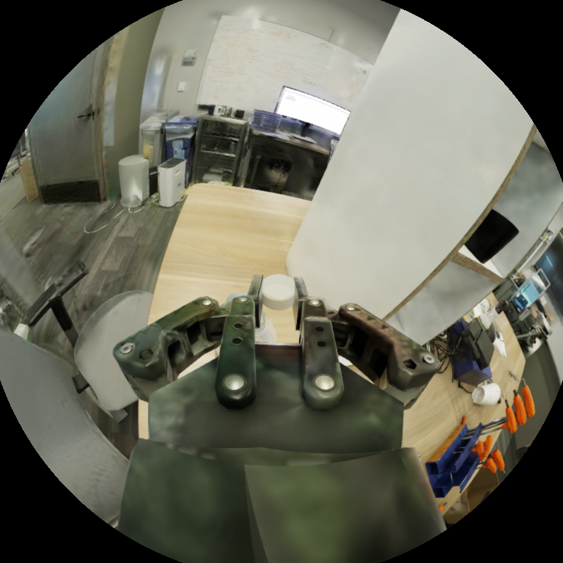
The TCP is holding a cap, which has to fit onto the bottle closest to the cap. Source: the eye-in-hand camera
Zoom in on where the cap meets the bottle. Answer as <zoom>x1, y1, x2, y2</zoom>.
<zoom>220, 250, 320, 350</zoom>
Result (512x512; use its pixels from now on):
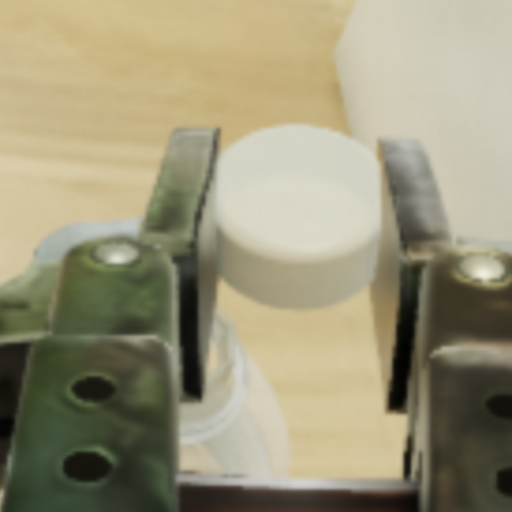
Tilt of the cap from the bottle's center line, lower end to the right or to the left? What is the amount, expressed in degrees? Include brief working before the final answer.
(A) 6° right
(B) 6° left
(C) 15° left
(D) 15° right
Lower end at (296, 239)
10 mm back along its center line: (299, 190)
If it were straight, that would be at (317, 196)
The difference has a component of 19.5 px to the left
At about 7.41 px/mm, that's 19.5 / 7.41 = 2.6 mm
Its rear end leans asin(2.6 / 10) = 15° that way, so its lower end points to the right
Answer: D
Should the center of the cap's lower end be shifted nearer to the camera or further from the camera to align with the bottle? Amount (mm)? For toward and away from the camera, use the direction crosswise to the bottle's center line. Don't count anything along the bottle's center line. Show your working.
Lower end at (296, 239), bottle at (182, 334)
Gap along the axis ≈ 35.6 mm
Pushed straight on, it lands at (235, 361)
Its miss has a component of 2.4 px nearer to the camera
Scale that way ≈ 4.99 px/mm
Offset = 2.4 / 4.99 = 0.5 mm
Answer: further, 0.5 mm
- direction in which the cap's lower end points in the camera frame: [-0.05, 0.71, 0.70]
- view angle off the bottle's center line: 33°
